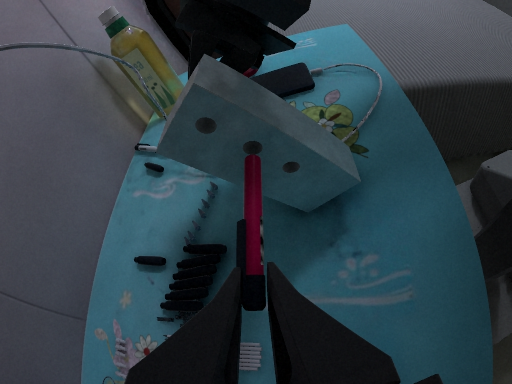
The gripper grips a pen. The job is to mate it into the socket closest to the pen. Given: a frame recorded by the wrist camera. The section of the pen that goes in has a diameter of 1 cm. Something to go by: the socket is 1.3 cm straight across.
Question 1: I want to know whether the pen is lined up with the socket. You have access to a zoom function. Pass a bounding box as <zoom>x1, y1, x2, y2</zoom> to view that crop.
<zoom>180, 110, 310, 240</zoom>
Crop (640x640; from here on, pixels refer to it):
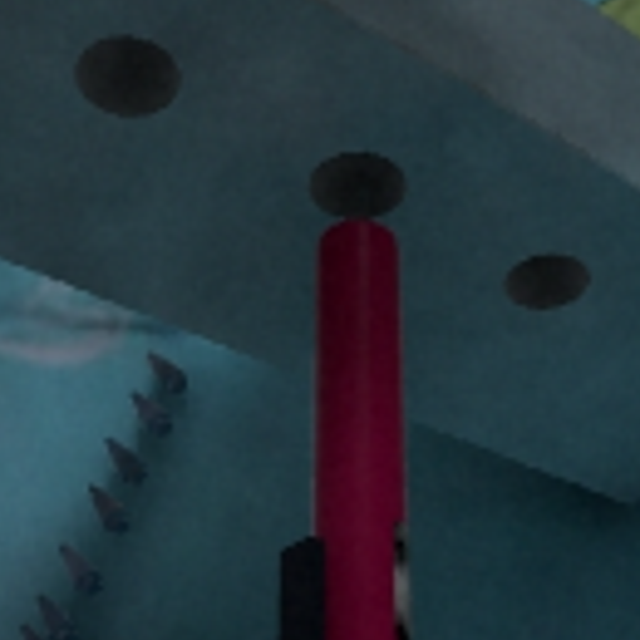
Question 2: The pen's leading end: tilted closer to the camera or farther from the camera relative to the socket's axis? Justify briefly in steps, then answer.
If it were straight, the pen would be seen about 48° from end-on
It's seen about 55° from end-on
Its back end leans 55 - 48 = 7° farther from the camera, so its leading end points closer to the camera
So: closer
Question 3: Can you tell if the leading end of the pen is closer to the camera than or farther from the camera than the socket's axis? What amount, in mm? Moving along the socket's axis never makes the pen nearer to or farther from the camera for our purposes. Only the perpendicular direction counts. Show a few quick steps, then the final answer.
Leading end at (357, 241), socket at (357, 187)
Gap along the axis ≈ 13.0 mm
Pushed straight in, it lands at (356, 166)
Its miss has a component of 21.3 px closer to the camera
Scale that way ≈ 5.46 px/mm
Offset = 21.3 / 5.46 = 3.9 mm
So: 3.9 mm closer
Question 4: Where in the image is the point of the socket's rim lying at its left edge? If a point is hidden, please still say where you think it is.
(307, 188)
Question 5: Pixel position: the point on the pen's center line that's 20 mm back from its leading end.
(358, 389)
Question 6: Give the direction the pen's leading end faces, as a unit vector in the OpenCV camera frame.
[-0.01, -0.89, 0.45]
